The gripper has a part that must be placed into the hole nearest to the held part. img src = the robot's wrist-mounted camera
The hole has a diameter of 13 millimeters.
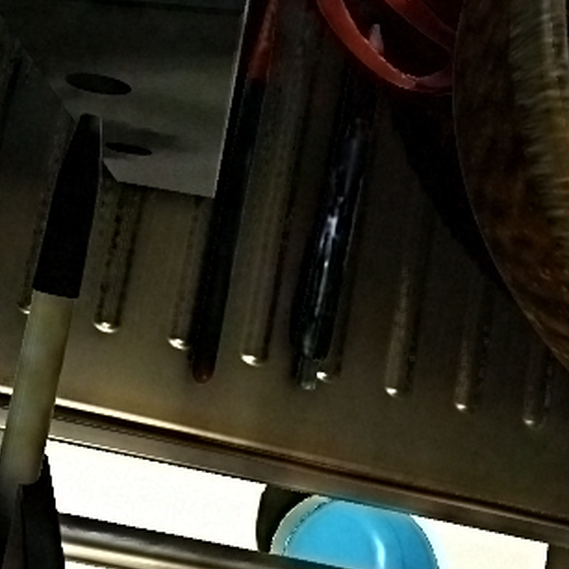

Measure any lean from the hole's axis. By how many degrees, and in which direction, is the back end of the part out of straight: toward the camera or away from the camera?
2°, away from the camera
